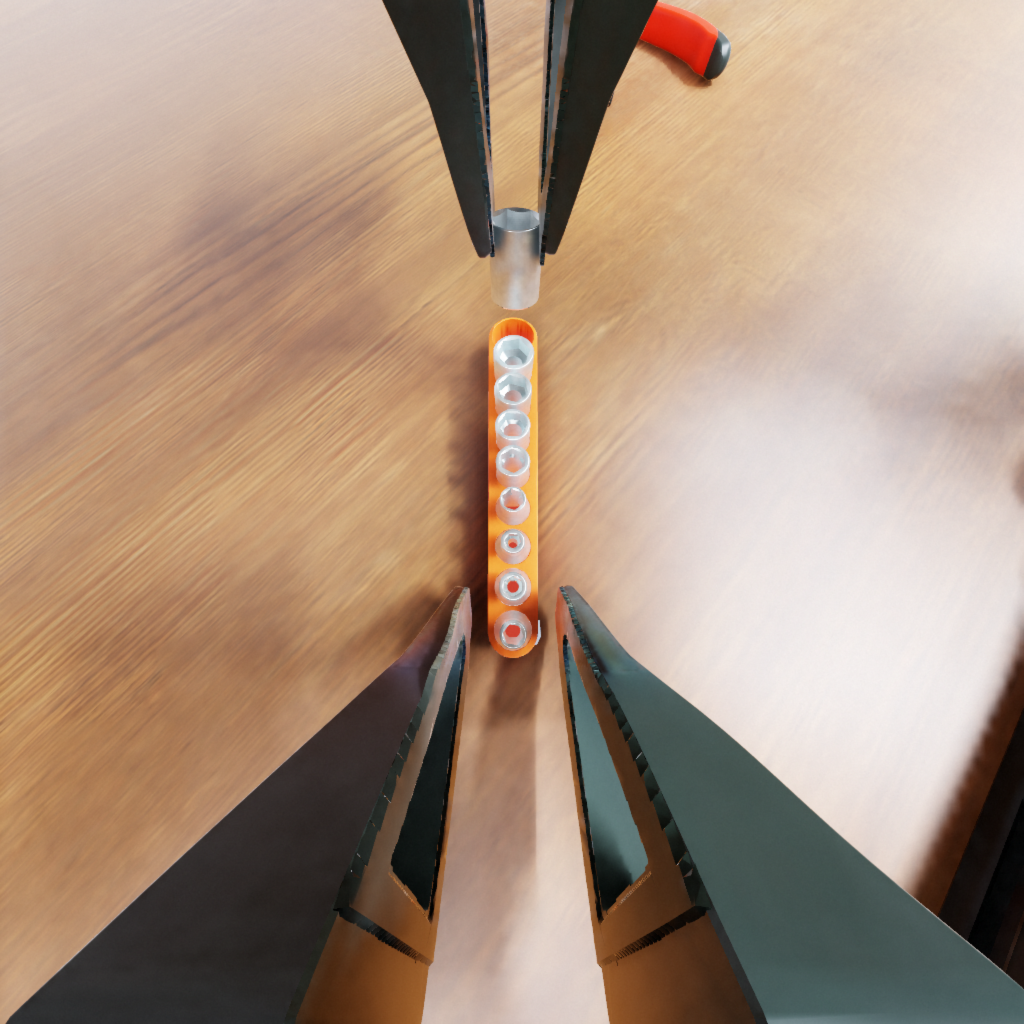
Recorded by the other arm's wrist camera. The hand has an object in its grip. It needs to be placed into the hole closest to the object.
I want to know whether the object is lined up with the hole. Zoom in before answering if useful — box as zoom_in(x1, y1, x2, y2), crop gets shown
zoom_in(400, 150, 650, 400)
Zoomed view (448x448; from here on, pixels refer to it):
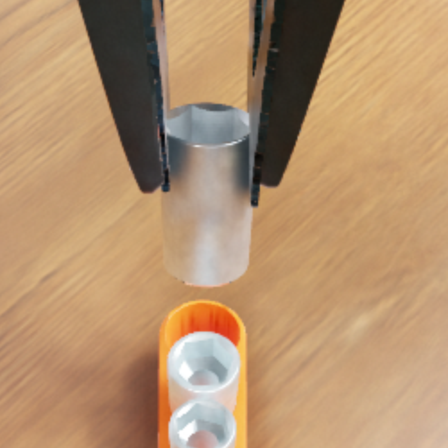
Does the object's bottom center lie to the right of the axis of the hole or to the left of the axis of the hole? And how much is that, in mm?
1 mm right
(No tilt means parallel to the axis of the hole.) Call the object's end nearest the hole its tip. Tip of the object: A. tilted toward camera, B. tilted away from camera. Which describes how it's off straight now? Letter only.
A
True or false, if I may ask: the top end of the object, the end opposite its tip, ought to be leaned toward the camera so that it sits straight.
True
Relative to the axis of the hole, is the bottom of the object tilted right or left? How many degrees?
1 degree left
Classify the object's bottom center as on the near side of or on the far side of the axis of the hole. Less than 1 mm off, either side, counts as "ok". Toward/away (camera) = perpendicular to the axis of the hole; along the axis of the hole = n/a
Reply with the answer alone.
ok
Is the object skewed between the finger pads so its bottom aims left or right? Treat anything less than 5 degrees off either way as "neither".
neither
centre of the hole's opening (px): (202, 333)
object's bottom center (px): (205, 264)
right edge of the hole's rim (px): (239, 333)
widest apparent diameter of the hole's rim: 74 px
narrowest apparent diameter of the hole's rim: 61 px
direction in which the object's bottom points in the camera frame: [-0.02, 0.48, 0.88]
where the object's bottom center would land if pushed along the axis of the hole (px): (204, 334)
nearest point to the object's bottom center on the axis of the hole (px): (203, 263)
